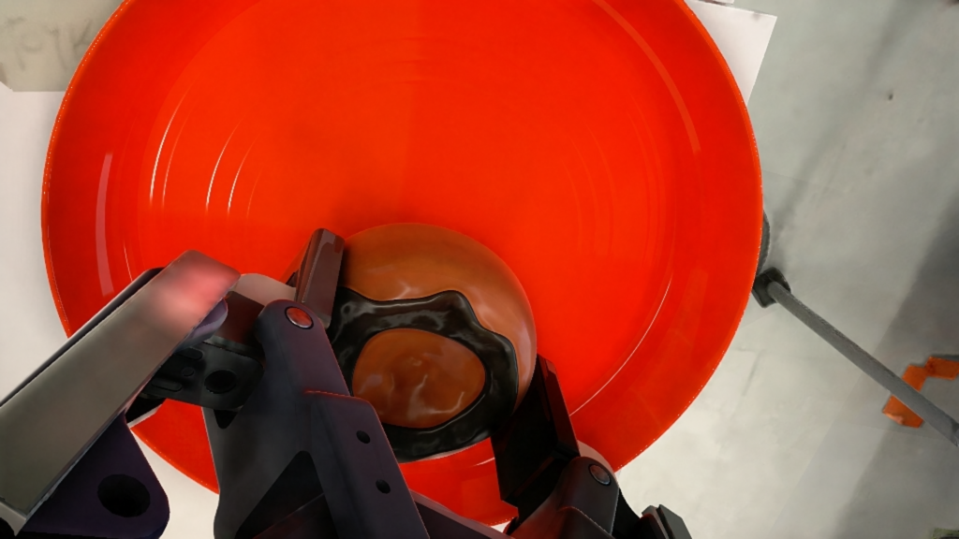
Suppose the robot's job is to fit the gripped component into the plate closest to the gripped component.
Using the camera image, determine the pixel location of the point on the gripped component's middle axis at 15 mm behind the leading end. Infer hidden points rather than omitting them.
x=415, y=360

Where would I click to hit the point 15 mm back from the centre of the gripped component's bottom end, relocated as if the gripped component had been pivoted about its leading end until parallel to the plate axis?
x=414, y=360

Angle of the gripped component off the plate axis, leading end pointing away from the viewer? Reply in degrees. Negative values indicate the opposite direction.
0

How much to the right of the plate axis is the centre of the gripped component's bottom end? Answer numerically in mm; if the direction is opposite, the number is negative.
-3.5

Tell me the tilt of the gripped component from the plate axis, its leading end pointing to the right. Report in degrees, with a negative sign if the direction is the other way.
0

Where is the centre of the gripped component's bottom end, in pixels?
x=411, y=328

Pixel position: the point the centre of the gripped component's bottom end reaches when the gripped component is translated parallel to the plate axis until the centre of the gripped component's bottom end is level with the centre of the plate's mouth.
x=410, y=314

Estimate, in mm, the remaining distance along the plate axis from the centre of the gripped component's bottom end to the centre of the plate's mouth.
7.3 mm

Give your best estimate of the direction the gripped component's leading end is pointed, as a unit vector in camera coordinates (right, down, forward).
[-0.13, -0.44, 0.89]

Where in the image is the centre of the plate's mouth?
x=419, y=275

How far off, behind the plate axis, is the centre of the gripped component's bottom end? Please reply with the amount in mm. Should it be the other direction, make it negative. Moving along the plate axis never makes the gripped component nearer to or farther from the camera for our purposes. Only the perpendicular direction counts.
11.1

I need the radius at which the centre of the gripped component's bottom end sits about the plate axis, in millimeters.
11.6
